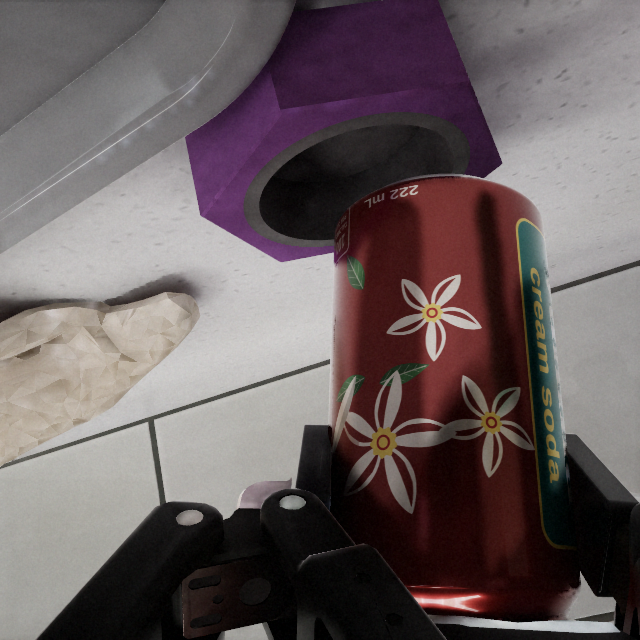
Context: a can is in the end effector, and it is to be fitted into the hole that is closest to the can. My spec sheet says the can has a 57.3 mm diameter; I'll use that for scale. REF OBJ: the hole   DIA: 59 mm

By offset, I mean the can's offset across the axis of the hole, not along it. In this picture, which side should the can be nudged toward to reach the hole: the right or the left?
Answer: It should be nudged toward the left.
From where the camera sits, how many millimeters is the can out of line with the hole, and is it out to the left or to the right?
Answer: 18.8 mm, to the right
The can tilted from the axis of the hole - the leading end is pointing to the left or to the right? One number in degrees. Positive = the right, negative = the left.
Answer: 15
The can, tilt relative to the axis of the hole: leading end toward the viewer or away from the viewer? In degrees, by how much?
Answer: 6 degrees away
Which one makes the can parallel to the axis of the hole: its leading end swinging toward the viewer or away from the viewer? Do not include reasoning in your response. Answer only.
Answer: Toward
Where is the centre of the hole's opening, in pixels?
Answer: [357, 190]
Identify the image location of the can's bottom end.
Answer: [435, 219]
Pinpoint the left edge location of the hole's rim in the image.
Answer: [265, 222]
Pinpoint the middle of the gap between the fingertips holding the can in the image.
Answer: [433, 456]
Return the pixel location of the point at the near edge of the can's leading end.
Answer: [427, 170]
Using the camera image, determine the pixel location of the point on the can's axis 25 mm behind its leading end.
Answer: [437, 299]
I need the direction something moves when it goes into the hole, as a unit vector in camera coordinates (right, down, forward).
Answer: [-0.23, -0.92, 0.32]
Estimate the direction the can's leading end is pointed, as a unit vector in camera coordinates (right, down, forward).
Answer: [0.04, -0.93, 0.36]
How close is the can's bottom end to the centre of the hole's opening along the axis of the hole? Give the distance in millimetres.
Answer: 16.0 mm
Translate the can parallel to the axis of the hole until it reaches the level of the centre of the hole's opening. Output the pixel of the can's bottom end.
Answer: [419, 172]
